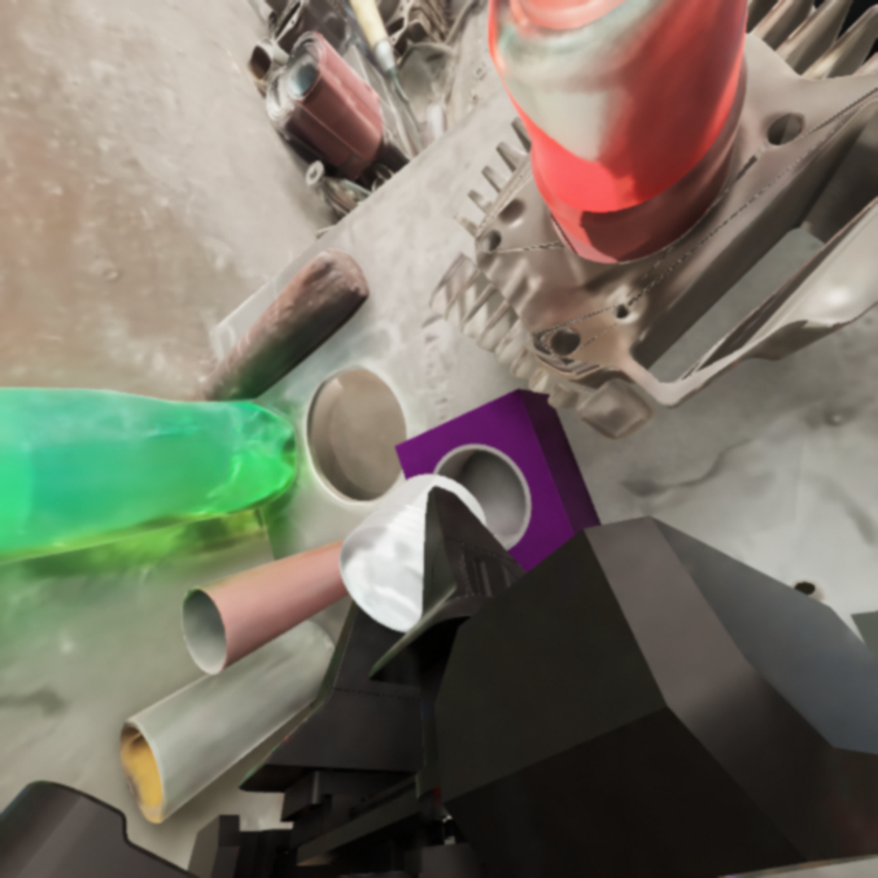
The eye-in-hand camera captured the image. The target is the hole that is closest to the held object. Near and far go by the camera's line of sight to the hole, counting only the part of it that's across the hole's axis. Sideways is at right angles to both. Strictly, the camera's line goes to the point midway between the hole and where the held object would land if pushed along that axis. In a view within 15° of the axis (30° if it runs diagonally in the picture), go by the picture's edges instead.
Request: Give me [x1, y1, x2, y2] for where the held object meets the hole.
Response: [310, 360, 550, 600]
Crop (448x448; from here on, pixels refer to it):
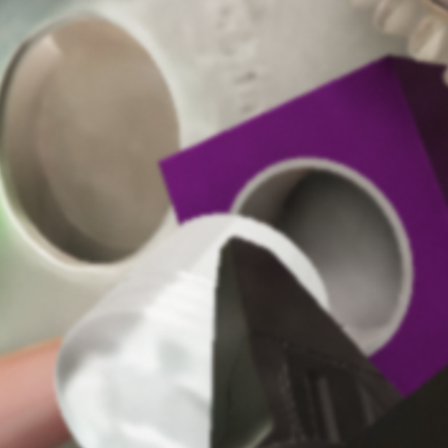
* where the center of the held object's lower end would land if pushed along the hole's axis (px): x=266, y=287
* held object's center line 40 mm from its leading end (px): x=160, y=409
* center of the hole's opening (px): x=310, y=262
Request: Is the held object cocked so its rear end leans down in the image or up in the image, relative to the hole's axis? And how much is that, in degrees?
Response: down, 18°
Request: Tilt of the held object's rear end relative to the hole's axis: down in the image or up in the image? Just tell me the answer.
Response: down
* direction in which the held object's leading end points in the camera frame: [0.36, -0.33, 0.88]
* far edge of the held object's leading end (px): x=169, y=330
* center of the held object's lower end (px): x=237, y=300
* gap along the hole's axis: 13.6 mm
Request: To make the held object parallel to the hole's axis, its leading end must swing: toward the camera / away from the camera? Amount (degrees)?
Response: toward, 1°
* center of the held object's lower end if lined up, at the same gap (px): x=283, y=273
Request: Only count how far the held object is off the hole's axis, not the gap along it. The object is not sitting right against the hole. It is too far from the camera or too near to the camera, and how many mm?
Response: Too far from the camera, by 14.4 mm.
